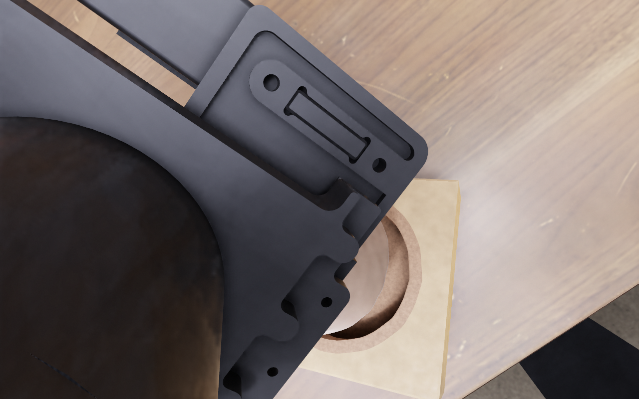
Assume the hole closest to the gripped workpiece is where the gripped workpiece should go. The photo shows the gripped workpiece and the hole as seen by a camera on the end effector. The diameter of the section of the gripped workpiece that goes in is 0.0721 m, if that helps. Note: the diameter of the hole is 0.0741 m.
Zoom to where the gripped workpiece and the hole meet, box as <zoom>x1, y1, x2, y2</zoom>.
<zoom>240, 99, 540, 399</zoom>
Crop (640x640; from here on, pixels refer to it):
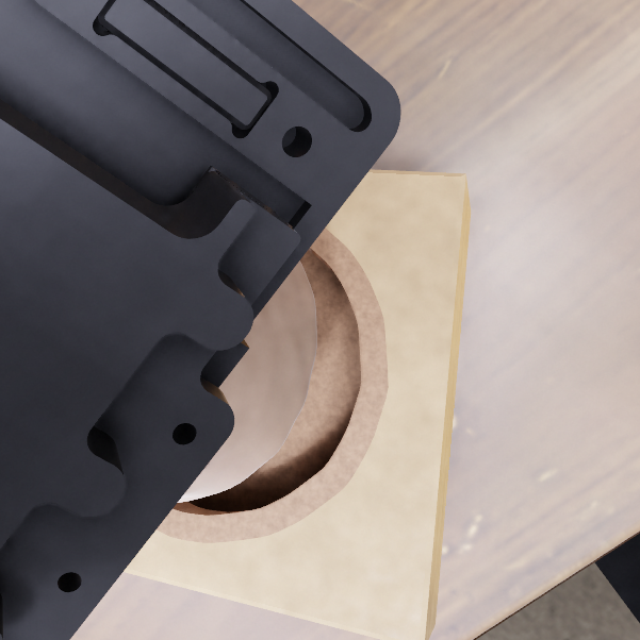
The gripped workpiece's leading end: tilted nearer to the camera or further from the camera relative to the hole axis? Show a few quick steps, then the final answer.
If it were straight, the gripped workpiece would be seen about 22° from end-on
It's seen about 34° from end-on
Its back end leans 34 - 22 = 12° further from the camera, so its leading end points nearer to the camera
Final answer: Nearer
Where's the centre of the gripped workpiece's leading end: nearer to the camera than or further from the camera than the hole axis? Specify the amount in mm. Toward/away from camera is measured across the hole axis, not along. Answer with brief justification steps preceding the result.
Leading end at (180, 344), hole at (210, 357)
Gap along the axis ≈ 12.2 mm
Pushed straight in, it lands at (197, 350)
Its miss has a component of 14.9 px further from the camera
Scale that way ≈ 3.79 px/mm
Offset = 14.9 / 3.79 = 3.9 mm
Final answer: 3.9 mm further
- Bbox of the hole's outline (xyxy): [77, 214, 360, 513]
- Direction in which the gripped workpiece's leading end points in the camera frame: [0.55, 0.29, 0.79]
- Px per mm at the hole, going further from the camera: 3.8
